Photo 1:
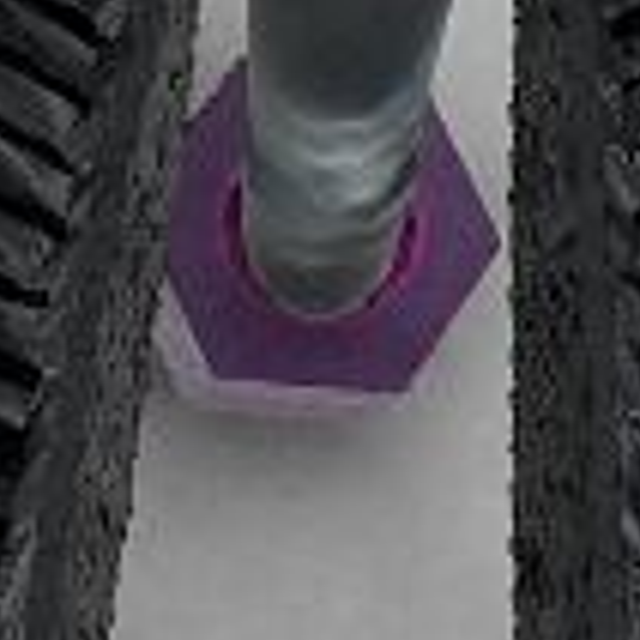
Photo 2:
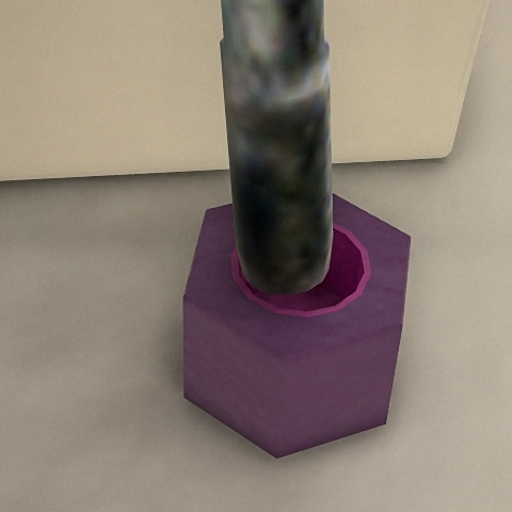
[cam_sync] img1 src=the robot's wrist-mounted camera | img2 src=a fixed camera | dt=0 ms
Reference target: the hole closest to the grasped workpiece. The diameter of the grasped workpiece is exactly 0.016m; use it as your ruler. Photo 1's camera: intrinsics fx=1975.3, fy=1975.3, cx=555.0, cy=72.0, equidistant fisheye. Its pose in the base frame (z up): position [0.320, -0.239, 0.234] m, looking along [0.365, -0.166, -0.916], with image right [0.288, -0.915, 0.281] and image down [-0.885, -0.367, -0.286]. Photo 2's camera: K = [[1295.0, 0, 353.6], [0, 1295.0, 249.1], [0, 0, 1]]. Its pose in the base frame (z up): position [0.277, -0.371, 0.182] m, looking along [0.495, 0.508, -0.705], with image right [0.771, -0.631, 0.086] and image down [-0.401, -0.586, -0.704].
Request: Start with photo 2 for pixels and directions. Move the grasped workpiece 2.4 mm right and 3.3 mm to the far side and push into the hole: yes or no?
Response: No. Tilt the grasped workpiece's rear end 5 deg right and 7 deg to the near side, pivoting on its bottom. Then make that move, and slide it straight in.
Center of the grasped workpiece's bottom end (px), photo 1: [318, 257]
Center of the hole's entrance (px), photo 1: [321, 222]
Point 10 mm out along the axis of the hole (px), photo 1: [337, 202]
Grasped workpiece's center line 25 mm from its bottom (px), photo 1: [326, 190]
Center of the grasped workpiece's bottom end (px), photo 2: [285, 271]
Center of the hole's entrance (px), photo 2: [300, 263]
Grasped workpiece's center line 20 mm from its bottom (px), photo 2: [280, 172]
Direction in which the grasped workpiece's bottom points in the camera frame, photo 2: [0.00, 0.78, 0.62]
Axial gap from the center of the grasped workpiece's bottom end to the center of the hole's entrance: 1.2 mm
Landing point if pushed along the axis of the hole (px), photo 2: [285, 276]
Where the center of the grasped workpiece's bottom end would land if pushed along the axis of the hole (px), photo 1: [316, 259]
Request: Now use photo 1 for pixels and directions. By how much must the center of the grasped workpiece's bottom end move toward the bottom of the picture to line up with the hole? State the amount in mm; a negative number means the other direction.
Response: -4.1
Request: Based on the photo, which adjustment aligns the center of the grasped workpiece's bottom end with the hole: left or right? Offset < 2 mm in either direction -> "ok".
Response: ok
